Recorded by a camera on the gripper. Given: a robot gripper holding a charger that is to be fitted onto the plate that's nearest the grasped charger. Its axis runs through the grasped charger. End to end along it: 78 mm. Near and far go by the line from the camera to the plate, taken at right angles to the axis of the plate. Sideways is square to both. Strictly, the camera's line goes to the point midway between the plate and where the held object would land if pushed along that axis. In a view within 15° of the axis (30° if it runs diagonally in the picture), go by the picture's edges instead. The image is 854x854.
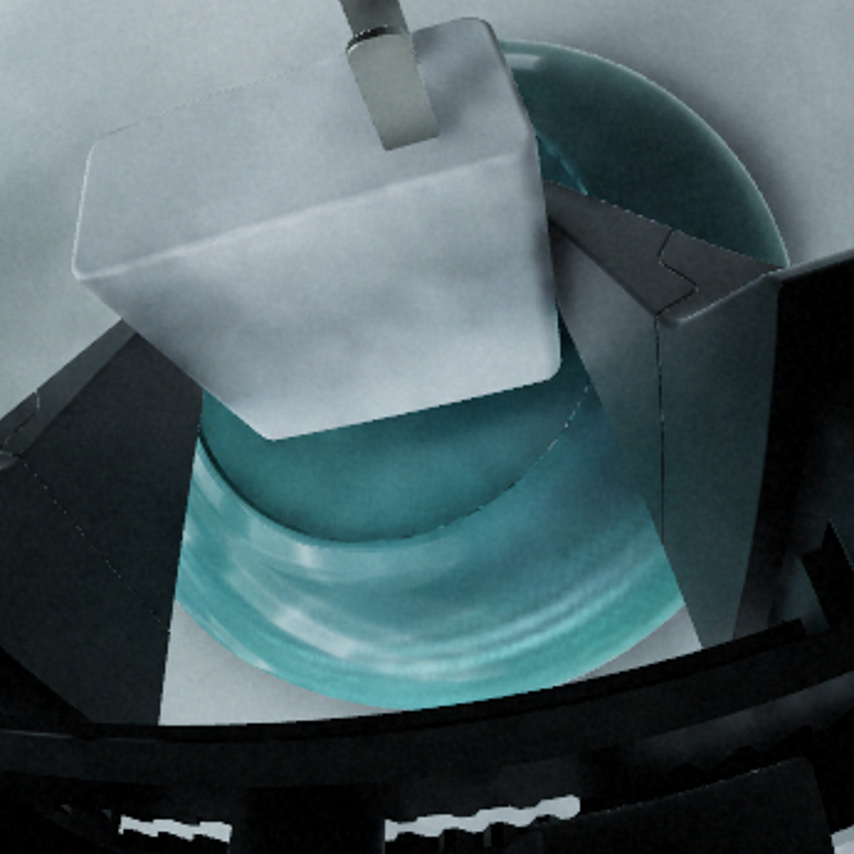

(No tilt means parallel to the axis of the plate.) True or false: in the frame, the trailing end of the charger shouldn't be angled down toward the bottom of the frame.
False

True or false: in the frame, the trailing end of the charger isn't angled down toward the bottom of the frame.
True

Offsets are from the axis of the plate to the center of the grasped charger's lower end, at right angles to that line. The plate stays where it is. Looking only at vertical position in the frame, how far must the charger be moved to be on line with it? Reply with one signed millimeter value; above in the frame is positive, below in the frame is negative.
+5.1 mm

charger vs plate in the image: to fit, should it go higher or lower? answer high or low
high

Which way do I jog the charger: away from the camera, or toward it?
away

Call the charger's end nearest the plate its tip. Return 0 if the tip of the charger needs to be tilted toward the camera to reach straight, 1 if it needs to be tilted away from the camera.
0
